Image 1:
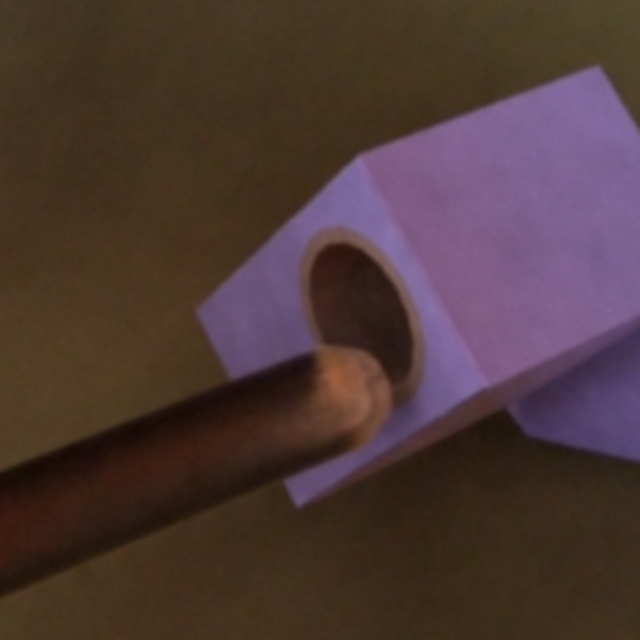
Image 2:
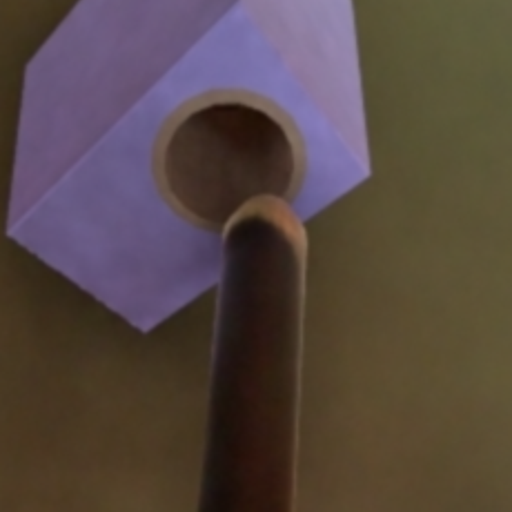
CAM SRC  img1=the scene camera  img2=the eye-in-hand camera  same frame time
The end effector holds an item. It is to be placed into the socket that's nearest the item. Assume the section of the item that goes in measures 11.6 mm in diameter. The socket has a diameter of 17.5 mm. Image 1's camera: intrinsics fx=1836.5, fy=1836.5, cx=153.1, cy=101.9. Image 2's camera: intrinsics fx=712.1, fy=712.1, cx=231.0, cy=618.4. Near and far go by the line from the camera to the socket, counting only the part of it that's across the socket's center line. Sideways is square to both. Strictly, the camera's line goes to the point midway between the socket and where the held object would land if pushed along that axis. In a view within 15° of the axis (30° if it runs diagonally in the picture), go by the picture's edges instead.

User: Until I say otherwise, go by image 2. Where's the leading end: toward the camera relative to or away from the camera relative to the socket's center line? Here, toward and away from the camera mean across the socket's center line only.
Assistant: away
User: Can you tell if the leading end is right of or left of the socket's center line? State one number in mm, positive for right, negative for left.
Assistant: 4.8
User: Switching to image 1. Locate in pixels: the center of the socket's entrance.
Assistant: (359, 317)
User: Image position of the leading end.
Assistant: (370, 384)
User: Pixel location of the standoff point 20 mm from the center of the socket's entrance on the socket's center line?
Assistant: (214, 380)
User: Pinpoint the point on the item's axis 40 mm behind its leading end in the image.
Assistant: (41, 518)
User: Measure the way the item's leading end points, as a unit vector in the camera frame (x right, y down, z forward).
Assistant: [0.86, -0.26, 0.44]
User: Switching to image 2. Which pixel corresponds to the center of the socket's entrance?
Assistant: (229, 168)
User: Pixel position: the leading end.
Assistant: (265, 218)
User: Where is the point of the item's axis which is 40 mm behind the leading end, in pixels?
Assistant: (248, 468)
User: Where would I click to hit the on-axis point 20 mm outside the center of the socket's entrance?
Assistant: (231, 284)
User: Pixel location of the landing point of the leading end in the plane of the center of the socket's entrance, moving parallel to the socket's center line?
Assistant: (265, 201)
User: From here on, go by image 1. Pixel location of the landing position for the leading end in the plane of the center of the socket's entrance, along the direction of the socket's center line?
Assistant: (393, 373)
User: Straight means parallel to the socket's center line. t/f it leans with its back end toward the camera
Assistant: false
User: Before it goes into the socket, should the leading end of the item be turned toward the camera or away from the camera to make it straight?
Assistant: away
